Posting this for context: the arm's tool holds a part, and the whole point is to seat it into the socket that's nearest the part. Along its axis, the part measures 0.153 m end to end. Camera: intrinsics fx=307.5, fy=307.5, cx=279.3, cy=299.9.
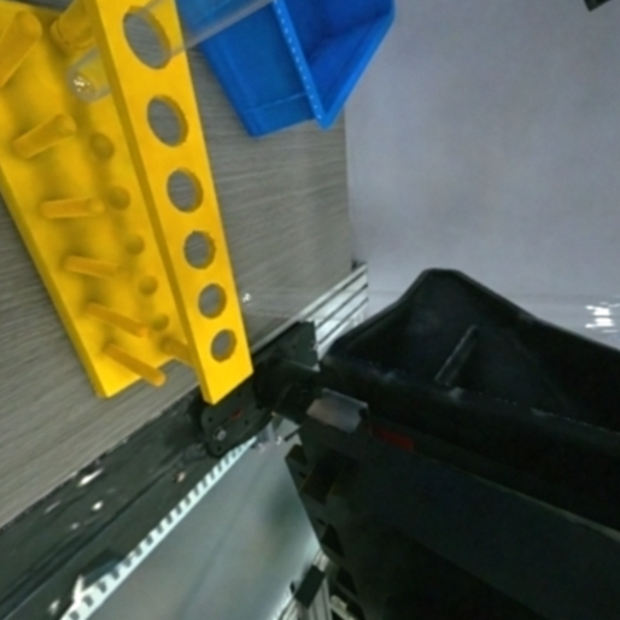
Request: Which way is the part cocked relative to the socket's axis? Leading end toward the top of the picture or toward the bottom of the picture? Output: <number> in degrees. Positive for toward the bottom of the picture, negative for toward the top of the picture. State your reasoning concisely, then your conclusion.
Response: Leading end at [240, 300]
50 mm back along its center line: [325, 304]
If it were straight, that would be at [317, 317]
The difference has a component of 15.2 px toward the top of the picture
At about 2.14 px/mm, that's 15.2 / 2.14 = 7.1 mm
Its rear end leans asin(7.1 / 50) = 8° that way, so its leading end points toward the bottom of the picture
So: 8

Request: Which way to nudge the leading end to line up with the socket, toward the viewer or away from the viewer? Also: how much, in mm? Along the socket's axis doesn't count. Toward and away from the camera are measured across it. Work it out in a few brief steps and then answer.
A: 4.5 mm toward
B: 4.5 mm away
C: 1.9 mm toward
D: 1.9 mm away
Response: Leading end at [240, 300], socket at [213, 301]
Gap along the axis ≈ 24.4 mm
Pushed straight in, it lands at [212, 294]
Its miss has a component of 2.5 px toward the viewer
Scale that way ≈ 1.29 px/mm
Offset = 2.5 / 1.29 = 1.9 mm
So: D

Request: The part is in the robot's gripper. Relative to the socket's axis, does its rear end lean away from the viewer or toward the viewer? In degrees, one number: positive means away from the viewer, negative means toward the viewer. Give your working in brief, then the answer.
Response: If it were straight, the part would be seen about 45° from end-on
It's seen about 54° from end-on
Its rear end leans 54 - 45 = 9° away from the viewer, so its leading end points toward the viewer
So: 9

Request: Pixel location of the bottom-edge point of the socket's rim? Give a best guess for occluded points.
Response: [209, 318]

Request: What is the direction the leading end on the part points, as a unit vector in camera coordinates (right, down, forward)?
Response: [-0.88, -0.04, 0.48]

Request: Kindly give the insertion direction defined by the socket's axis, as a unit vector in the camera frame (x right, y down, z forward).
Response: [-0.78, -0.15, 0.61]

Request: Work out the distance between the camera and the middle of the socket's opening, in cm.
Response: 19.1 cm

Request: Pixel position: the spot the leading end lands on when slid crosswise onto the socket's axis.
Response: [241, 307]

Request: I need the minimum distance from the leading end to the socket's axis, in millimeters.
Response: 4.3 mm
